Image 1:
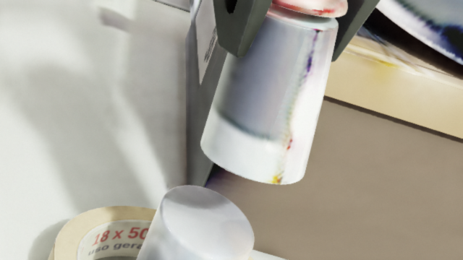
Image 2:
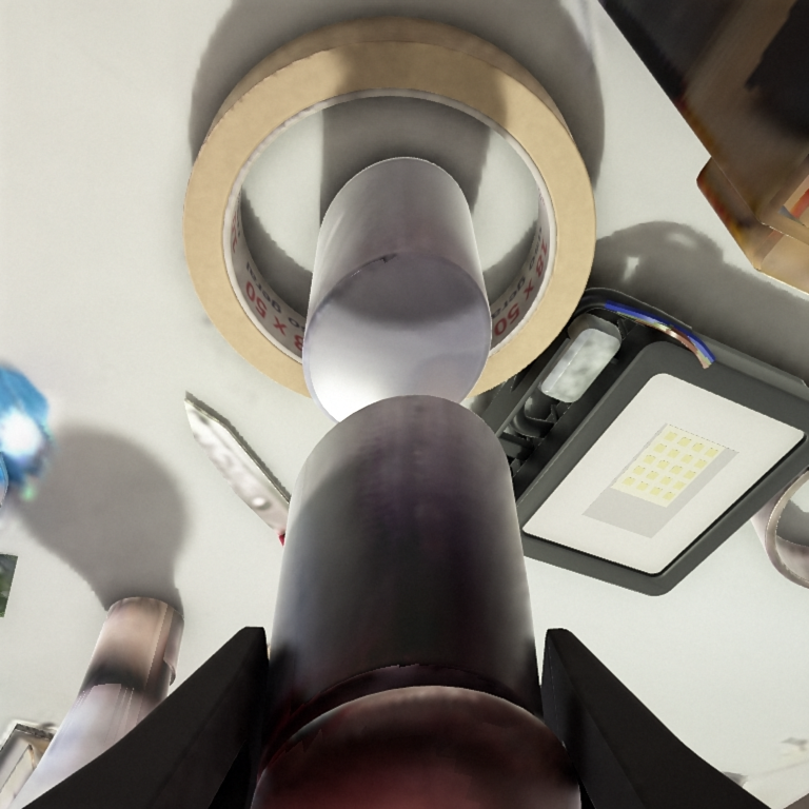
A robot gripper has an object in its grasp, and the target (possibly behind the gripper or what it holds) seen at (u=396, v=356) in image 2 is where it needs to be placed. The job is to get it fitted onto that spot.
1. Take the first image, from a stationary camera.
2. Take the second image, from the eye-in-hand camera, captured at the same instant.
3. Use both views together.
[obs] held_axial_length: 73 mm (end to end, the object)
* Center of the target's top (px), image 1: (208,220)
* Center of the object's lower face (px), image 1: (252,157)
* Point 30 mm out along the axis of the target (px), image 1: (235,158)
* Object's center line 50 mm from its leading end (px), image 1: (285,32)
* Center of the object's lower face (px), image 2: (399,512)
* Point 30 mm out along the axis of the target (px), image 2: (398,453)
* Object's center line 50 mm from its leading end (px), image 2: (399,734)
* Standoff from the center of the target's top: 37 mm
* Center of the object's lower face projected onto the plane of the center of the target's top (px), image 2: (396,388)
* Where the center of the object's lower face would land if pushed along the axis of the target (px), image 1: (217,234)
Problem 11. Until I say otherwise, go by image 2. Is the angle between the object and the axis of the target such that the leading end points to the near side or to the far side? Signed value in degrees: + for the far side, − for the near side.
12.7
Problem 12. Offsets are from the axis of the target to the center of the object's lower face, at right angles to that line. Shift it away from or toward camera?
Toward
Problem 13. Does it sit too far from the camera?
Yes.
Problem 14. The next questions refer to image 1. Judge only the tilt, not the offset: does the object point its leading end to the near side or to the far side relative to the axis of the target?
Near side
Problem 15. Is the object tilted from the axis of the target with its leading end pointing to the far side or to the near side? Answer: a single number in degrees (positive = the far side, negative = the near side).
-9.2
